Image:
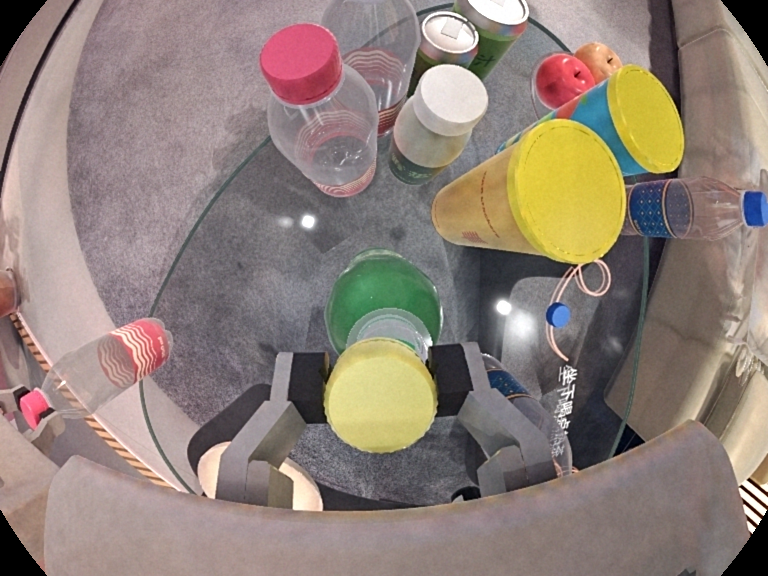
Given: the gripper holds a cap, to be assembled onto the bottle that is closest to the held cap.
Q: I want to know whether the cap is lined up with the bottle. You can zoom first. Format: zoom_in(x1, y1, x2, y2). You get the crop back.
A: zoom_in(320, 300, 480, 460)
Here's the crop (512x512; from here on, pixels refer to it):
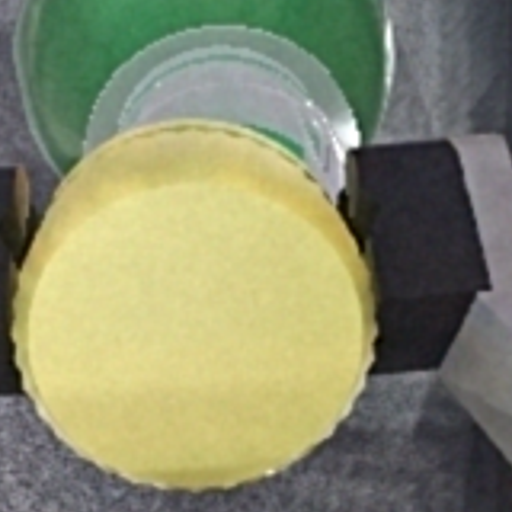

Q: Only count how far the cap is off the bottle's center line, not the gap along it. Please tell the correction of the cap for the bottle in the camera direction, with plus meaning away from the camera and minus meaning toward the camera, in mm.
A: -3 mm

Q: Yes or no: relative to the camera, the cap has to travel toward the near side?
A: Yes

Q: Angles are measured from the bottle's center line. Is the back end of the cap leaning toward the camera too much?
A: Yes

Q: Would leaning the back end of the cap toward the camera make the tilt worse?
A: Yes
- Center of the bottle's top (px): (231, 222)
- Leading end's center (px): (191, 272)
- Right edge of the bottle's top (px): (355, 207)
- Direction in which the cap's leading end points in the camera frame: [-0.03, 0.00, 1.00]
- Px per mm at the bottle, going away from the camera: 8.7
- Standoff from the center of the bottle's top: 5 mm
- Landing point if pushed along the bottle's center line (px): (189, 251)
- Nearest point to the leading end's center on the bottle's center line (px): (235, 242)
